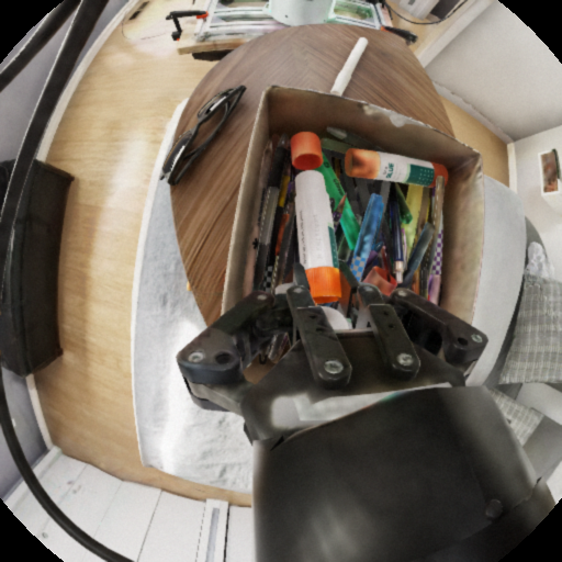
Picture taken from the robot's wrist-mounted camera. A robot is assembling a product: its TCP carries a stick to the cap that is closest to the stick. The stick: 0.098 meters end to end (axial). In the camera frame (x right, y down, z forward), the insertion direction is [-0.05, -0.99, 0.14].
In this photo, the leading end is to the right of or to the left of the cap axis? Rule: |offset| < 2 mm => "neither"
neither
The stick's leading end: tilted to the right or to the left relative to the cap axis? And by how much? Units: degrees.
Left, 1 deg
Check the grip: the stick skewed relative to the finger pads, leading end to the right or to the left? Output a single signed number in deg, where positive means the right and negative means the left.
-2
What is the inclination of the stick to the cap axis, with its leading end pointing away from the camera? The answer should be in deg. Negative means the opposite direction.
8
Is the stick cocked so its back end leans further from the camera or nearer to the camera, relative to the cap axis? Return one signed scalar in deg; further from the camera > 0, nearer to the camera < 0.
-8
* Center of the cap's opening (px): (307,162)
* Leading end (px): (309,179)
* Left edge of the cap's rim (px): (293,163)
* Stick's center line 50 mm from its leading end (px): (316,233)
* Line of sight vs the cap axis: 55 deg
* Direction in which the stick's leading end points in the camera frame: [-0.04, -0.96, 0.28]
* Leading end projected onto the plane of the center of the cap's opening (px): (307,162)
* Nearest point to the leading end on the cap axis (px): (309,179)
